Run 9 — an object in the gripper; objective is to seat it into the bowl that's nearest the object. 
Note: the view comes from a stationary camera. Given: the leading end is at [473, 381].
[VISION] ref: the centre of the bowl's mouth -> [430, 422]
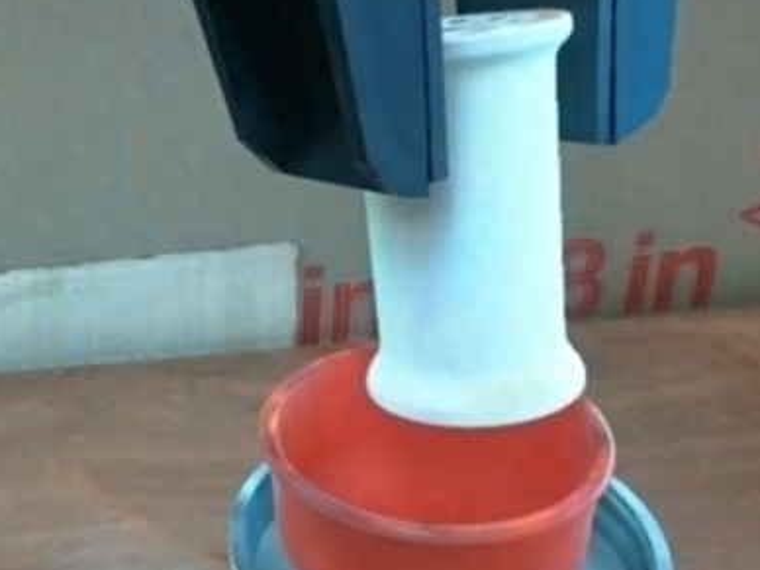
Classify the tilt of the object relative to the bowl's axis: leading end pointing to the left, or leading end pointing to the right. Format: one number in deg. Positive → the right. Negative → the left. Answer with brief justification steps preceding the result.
Leading end at [473, 381]
30 mm back along its center line: [458, 172]
If it were straight, that would be at [486, 179]
The difference has a component of 28.1 px to the left
At about 7.99 px/mm, that's 28.1 / 7.99 = 3.5 mm
Its tail end leans asin(3.5 / 30) = 7° that way, so its leading end points to the right
Answer: 7
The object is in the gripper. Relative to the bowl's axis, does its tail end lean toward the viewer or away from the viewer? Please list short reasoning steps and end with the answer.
If it were straight, the object would be seen about 59° from end-on
It's seen about 66° from end-on
Its tail end leans 66 - 59 = 7° away from the viewer, so its leading end points toward the viewer
Answer: Away
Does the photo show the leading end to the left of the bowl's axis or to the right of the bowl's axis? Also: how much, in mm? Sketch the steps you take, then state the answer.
Leading end at [473, 381], bowl at [430, 422]
Gap along the axis ≈ 3.0 mm
Pushed straight in, it lands at [472, 399]
Its miss has a component of 40.2 px to the right
Scale that way ≈ 7.45 px/mm
Offset = 40.2 / 7.45 = 5.4 mm
Answer: Right, 5.4 mm
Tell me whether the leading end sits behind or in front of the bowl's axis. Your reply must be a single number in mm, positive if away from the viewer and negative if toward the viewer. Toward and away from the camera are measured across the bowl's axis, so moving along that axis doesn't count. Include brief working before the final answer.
Leading end at [473, 381], bowl at [430, 422]
Gap along the axis ≈ 3.0 mm
Pushed straight in, it lands at [472, 399]
Its miss has a component of 26.6 px away from the viewer
Scale that way ≈ 3.89 px/mm
Offset = 26.6 / 3.89 = 6.8 mm
Answer: 6.8
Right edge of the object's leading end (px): [585, 378]
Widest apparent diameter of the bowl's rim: 322 px
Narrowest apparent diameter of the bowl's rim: 174 px
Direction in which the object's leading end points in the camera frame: [0.15, 0.95, 0.28]
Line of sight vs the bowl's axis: 57°
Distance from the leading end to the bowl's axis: 8.7 mm
